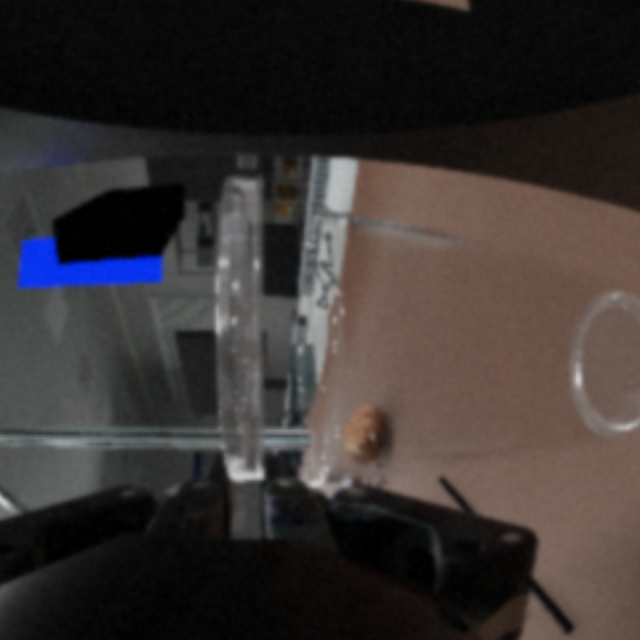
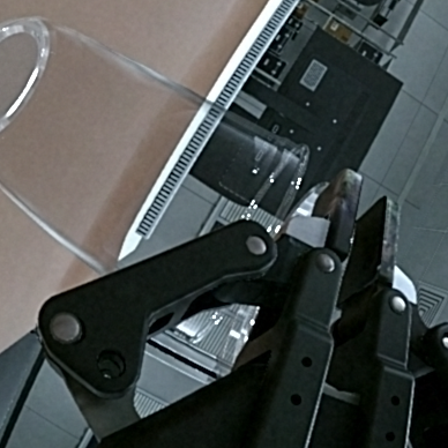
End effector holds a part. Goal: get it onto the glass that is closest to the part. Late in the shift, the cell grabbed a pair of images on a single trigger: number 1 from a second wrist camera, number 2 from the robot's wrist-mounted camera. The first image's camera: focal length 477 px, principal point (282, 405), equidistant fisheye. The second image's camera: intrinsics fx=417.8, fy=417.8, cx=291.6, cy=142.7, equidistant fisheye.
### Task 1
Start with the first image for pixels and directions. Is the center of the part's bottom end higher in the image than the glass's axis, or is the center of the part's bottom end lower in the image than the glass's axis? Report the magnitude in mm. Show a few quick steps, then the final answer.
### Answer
Leading end at (264, 327), glass at (310, 347)
Gap along the axis ≈ 16.4 mm
Pushed straight on, it lands at (313, 328)
Its miss has a component of 19.4 px toward the top of the picture
Scale that way ≈ 2.9 px/mm
Offset = 19.4 / 2.9 = 6.7 mm
Final answer: higher, 6.7 mm
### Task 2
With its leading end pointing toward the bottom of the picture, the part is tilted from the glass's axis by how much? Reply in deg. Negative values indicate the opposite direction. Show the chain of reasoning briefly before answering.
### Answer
Leading end at (264, 327)
10 mm back along its center line: (234, 327)
If it were straight, that would be at (234, 327)
The difference has a component of 0.8 px toward the bottom of the picture
At about 2.99 px/mm, that's 0.8 / 2.99 = 0.3 mm
Its back end leans asin(0.3 / 10) = 2° that way, so its leading end points toward the top of the picture
Final answer: -2
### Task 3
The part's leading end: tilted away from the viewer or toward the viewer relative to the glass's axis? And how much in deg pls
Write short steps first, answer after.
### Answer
If it were straight, the part would be seen about 89° from end-on
It's seen about 90° from end-on
Its back end leans 90 - 89 = 1° away from the viewer, so its leading end points toward the viewer
Final answer: toward, 1°
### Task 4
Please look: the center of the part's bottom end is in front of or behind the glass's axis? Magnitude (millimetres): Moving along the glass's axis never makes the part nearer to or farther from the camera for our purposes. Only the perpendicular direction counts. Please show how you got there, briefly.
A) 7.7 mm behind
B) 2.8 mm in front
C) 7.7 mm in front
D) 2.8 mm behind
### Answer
The first image: leading end at (264, 327), glass at (310, 347)
The second image: leading end at (268, 282), glass at (247, 243)
Let g be the gap along the axis, d the offset away from the first image's camera, and s the offset downward in the first image
s ≈ -6.7 mm
In the first image it looks 15.4 mm out along the axis: 0.99 g + 0.12 d = 15.4
In the second image it looks 10.2 mm across the axis (down is positive): -0.8 d - 0.6 s = 10.2
Solving: g = 16.5 mm, d = -7.7 mm
Final answer: C
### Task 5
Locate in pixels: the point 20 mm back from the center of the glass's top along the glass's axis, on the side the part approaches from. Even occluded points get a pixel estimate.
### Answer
(253, 346)
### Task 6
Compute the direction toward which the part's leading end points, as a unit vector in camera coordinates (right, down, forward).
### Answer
[1.00, -0.02, 0.04]
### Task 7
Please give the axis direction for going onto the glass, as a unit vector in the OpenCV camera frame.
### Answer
[1.00, 0.01, 0.06]
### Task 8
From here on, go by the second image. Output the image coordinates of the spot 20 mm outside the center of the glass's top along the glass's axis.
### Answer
(287, 266)
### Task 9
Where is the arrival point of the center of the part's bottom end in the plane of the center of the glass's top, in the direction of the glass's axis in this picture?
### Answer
(235, 264)
